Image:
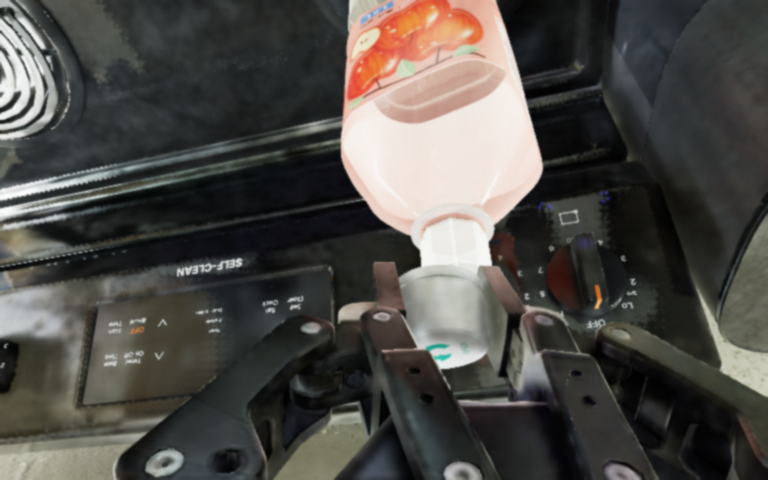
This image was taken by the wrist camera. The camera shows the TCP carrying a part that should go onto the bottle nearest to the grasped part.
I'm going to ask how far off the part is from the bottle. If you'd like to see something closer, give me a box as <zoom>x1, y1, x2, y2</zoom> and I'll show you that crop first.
<zoom>320, 200, 520, 400</zoom>
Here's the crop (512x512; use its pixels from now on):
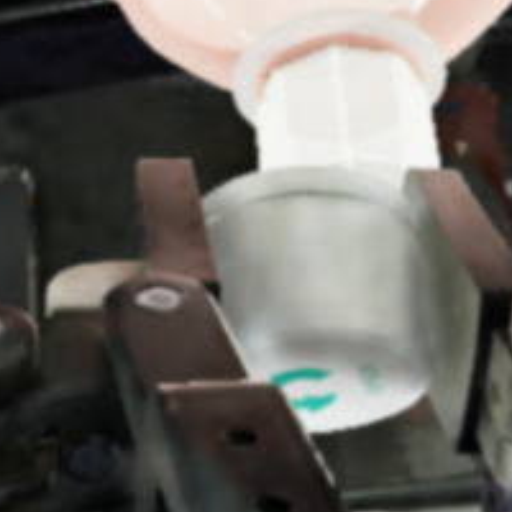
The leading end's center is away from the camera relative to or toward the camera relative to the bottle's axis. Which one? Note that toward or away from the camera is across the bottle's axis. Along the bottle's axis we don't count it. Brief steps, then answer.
Leading end at (299, 228), bottle at (352, 205)
Gap along the axis ≈ 9.1 mm
Pushed straight on, it lands at (294, 173)
Its miss has a component of 37.5 px toward the camera
Scale that way ≈ 3.92 px/mm
Offset = 37.5 / 3.92 = 9.6 mm
Answer: Toward
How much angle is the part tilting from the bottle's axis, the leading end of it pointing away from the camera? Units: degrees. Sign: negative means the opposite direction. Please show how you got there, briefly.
If it were straight, the part would be seen about 58° from end-on
It's seen about 59° from end-on
Its tail end leans 59 - 58 = 1° away from the camera, so its leading end points toward the camera
Answer: -1
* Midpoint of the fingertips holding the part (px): (289, 228)
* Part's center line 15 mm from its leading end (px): (309, 328)
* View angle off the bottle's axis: 57°
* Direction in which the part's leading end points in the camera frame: [-0.02, -0.79, 0.61]
